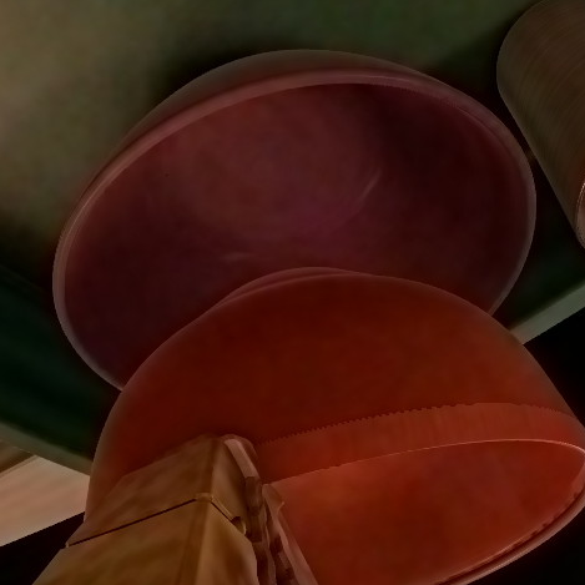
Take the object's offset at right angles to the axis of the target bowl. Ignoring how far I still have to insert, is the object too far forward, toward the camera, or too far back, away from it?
It's too far back.

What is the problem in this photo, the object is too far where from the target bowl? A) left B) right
A

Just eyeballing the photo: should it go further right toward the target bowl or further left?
It should go further right.

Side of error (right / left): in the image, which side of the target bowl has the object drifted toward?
Left
